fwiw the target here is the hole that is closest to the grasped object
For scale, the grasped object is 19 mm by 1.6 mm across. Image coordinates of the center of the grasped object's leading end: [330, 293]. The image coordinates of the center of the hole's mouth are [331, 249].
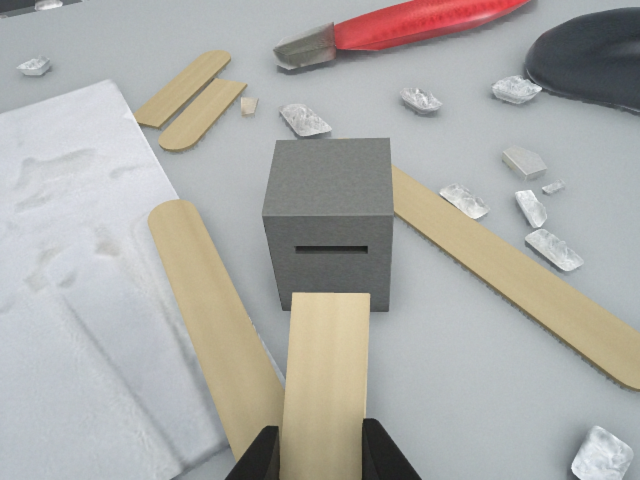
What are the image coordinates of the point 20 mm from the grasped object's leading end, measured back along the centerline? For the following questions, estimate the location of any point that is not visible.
[325, 380]
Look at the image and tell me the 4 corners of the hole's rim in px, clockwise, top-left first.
[294, 246], [367, 245], [367, 253], [295, 253]
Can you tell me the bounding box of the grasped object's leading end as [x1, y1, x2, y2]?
[292, 292, 370, 294]
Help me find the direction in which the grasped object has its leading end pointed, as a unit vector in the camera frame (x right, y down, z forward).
[0.06, -0.97, 0.24]
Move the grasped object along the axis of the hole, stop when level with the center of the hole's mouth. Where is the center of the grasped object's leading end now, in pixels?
[334, 223]
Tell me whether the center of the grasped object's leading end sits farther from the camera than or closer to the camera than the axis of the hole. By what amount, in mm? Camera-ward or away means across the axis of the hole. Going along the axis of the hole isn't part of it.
10.8 mm closer
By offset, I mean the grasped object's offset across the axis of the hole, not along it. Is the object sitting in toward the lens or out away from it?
in
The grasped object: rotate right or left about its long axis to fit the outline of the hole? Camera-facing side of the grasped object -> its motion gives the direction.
right
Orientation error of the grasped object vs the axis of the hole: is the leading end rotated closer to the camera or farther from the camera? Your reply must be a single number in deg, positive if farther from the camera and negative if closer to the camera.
-29
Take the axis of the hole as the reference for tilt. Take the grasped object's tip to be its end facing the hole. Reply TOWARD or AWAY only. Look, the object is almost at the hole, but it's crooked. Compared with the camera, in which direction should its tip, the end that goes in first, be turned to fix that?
AWAY
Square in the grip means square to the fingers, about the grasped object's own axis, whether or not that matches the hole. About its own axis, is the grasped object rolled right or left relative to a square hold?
left
